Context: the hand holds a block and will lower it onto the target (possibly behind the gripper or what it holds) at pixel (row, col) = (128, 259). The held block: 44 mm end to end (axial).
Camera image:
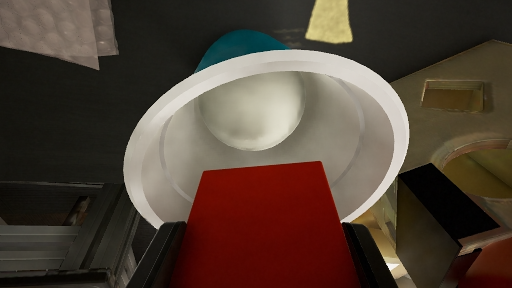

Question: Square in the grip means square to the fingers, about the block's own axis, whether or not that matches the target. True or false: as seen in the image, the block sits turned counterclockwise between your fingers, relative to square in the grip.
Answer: True

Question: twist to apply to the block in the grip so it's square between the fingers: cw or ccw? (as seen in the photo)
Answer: cw

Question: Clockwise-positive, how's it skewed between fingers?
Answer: -6°

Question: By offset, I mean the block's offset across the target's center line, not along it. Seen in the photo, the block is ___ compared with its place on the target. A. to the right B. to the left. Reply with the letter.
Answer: B

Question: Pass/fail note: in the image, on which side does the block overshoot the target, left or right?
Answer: Left

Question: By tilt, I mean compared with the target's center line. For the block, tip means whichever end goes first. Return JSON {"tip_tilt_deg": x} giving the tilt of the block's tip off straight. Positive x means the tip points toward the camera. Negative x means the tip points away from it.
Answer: {"tip_tilt_deg": -3}

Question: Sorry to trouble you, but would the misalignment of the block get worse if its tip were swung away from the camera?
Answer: Yes

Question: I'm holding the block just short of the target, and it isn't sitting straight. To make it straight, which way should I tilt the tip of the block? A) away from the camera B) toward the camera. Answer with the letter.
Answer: B

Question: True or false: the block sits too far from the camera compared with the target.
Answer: True

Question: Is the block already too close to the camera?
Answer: No

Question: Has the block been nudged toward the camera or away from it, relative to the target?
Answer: Away from it

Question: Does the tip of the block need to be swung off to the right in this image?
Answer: No.

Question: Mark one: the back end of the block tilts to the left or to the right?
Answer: left
